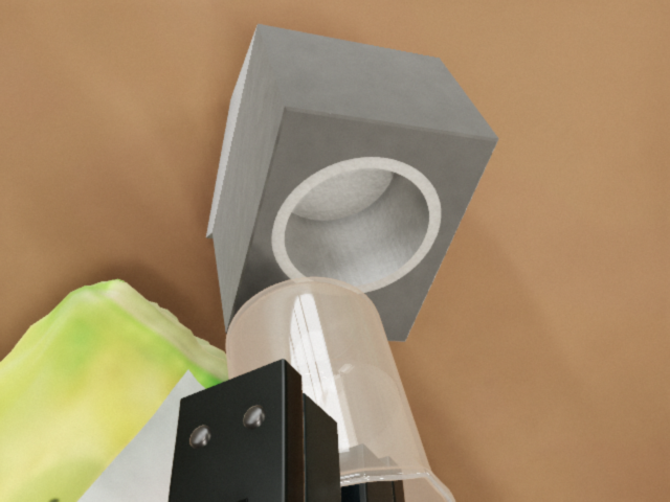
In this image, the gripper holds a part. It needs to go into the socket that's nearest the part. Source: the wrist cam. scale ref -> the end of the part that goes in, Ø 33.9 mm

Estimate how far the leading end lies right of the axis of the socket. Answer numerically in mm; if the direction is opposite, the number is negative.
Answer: -19.5

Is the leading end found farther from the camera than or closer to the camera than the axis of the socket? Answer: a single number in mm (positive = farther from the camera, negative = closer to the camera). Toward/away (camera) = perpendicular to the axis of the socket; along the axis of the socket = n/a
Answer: -5.5

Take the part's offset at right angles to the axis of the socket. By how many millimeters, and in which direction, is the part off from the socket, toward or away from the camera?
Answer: 5.5 mm toward the camera
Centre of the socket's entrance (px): (358, 231)
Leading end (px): (301, 326)
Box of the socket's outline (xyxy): [284, 168, 428, 286]
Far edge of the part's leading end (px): (318, 370)
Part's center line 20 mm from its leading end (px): (317, 398)
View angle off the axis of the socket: 41 degrees
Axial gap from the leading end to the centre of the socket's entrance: 31.4 mm
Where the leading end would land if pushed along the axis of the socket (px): (280, 238)
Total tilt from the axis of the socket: 1 degree
